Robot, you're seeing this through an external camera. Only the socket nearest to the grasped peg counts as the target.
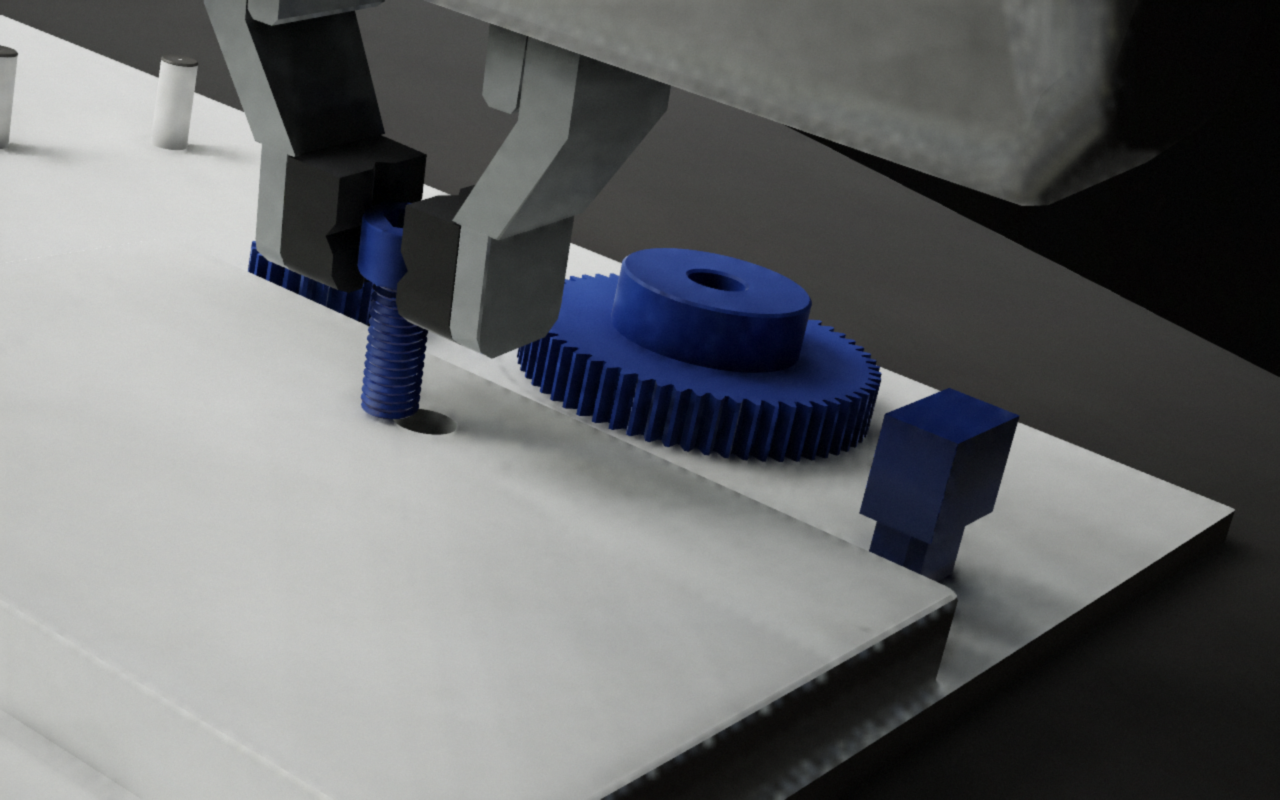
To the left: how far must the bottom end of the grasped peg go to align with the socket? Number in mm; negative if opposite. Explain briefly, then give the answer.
Leading end at [389, 406], socket at [424, 420]
Gap along the axis ≈ 1.1 mm
Pushed straight in, it lands at [388, 413]
Its miss has a component of 37.4 px to the left
Scale that way ≈ 7.15 px/mm
Offset = 37.4 / 7.15 = 5.2 mm
Final answer: -5.2

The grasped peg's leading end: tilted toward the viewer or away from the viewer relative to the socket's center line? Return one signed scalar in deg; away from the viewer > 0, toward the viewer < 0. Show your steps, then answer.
Leading end at [389, 406]
20 mm back along its center line: [404, 275]
If it were straight, that would be at [412, 272]
The difference has a component of 4.0 px toward the viewer
At about 2.22 px/mm, that's 4.0 / 2.22 = 1.8 mm
Its top leans asin(1.8 / 20) = 5° that way, so its leading end points away from the viewer
Final answer: 5

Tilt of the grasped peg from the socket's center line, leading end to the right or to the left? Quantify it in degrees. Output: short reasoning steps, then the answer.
Leading end at [389, 406]
20 mm back along its center line: [404, 275]
If it were straight, that would be at [412, 272]
The difference has a component of 7.4 px to the left
At about 7.35 px/mm, that's 7.4 / 7.35 = 1.0 mm
Its top leans asin(1.0 / 20) = 3° that way, so its leading end points to the right
Final answer: right, 3 degrees
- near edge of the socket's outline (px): [423, 432]
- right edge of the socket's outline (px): [456, 426]
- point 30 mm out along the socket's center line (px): [461, 218]
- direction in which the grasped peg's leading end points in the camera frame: [-0.15, 0.89, 0.43]
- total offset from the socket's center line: 5.2 mm
